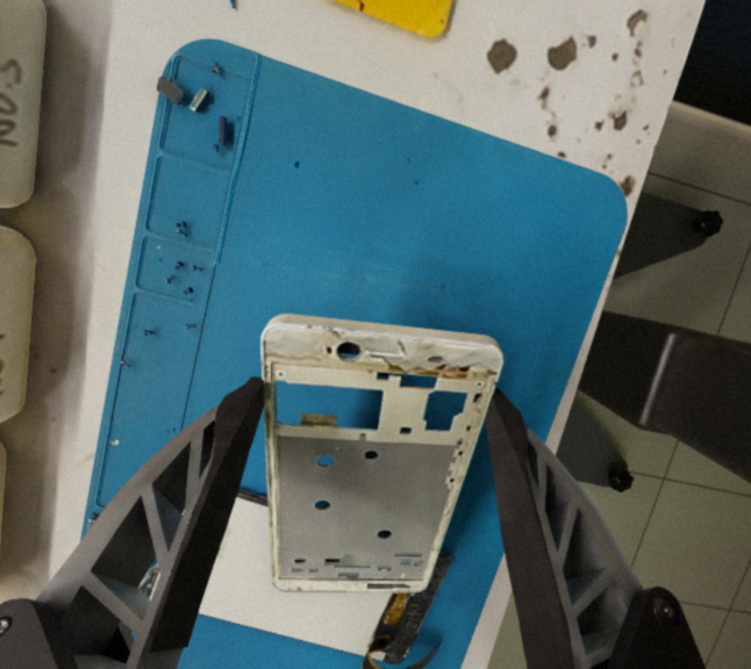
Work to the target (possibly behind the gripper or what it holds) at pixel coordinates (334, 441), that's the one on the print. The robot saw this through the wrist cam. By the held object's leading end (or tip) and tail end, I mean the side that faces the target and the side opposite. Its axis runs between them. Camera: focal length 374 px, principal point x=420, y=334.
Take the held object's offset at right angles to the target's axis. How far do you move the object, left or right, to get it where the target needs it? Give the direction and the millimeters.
17 mm left

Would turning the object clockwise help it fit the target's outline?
Yes.

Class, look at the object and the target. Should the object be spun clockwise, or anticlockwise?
clockwise

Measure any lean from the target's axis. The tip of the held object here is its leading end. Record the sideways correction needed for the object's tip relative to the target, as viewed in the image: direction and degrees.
Right, 3.6°

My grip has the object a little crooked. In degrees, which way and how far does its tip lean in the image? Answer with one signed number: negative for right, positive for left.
3.6°

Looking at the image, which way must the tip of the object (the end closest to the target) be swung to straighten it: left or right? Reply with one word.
right

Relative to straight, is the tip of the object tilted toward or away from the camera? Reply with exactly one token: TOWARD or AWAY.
TOWARD
